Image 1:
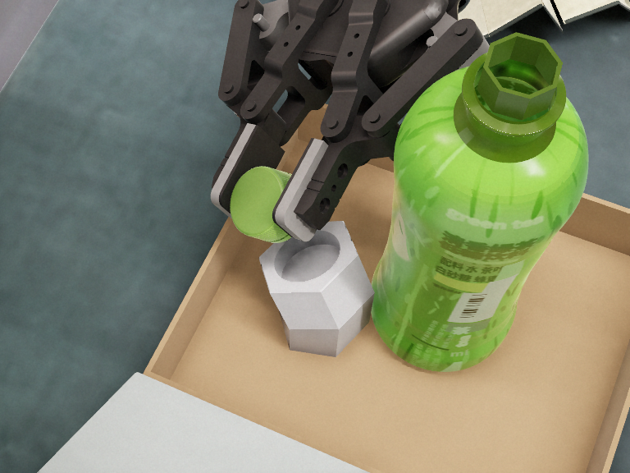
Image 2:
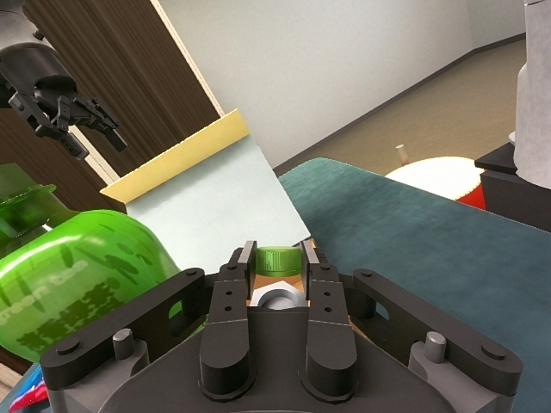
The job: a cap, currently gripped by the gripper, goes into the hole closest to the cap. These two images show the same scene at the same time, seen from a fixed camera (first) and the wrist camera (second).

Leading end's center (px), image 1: (279, 207)
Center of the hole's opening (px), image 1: (306, 255)
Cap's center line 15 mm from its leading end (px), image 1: (256, 201)
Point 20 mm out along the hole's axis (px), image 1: (292, 224)
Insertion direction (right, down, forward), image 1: [0.32, 0.68, 0.66]
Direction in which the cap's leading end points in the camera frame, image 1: [0.60, 0.16, 0.79]
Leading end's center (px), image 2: (278, 272)
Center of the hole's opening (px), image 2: (278, 306)
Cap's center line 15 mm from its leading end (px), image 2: (278, 249)
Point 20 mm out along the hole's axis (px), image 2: (278, 287)
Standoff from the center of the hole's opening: 32 mm
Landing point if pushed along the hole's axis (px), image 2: (279, 303)
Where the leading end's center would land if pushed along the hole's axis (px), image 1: (304, 258)
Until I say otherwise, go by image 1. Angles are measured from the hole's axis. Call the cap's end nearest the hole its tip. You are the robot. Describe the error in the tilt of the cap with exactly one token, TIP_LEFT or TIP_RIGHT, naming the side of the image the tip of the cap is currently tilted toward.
TIP_RIGHT
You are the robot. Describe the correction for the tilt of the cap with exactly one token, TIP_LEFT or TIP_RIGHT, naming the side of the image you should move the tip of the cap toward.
TIP_LEFT
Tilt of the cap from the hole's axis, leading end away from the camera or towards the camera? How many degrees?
Away, 21°
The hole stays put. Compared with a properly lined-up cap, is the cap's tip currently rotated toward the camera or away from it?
The tip is rotated 21° away from the camera.
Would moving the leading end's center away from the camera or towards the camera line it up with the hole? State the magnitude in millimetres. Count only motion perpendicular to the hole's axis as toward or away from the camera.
Away, 1 mm
